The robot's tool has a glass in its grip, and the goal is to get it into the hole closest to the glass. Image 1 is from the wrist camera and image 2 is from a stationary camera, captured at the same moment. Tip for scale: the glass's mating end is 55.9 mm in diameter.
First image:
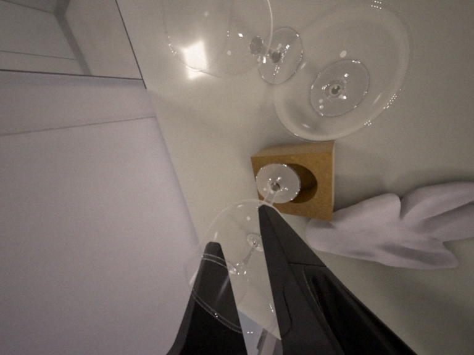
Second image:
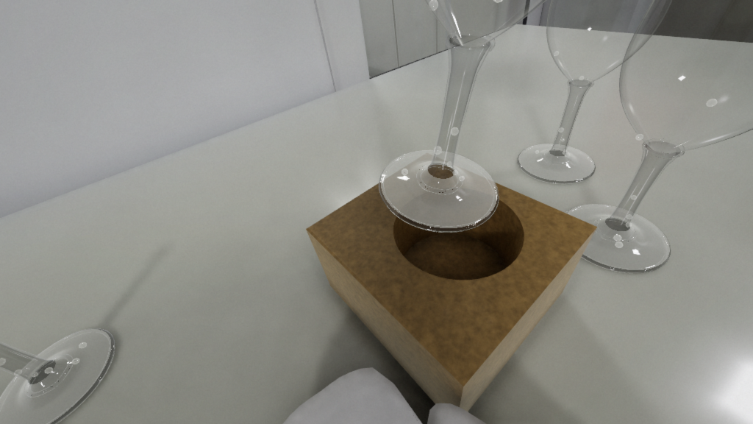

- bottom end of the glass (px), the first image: (276, 183)
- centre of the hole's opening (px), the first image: (292, 184)
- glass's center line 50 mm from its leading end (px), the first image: (267, 203)
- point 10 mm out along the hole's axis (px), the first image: (290, 188)
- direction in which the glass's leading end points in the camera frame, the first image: [0.41, -0.37, 0.83]
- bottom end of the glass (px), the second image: (437, 188)
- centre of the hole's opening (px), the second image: (455, 226)
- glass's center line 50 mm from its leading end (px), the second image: (460, 83)
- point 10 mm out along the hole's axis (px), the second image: (456, 210)
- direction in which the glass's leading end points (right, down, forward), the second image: [-0.01, 0.67, 0.74]
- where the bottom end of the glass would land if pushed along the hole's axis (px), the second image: (437, 205)
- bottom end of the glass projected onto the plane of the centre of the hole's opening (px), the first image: (279, 179)
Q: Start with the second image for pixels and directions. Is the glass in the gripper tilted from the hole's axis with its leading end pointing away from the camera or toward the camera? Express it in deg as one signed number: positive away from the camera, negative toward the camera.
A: 3
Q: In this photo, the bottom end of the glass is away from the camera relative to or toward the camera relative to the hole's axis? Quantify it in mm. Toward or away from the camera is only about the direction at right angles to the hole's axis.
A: away, 14.6 mm
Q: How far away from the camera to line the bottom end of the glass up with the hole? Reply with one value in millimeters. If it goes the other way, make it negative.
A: -14.6
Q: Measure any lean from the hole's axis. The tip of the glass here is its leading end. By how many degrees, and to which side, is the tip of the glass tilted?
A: 9° to the left
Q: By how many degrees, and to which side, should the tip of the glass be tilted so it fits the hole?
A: 9° to the right
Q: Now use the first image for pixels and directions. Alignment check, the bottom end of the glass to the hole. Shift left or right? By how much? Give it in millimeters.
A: right, 16.6 mm
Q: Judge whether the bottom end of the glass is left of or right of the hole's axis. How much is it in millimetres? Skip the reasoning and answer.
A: left, 16.6 mm
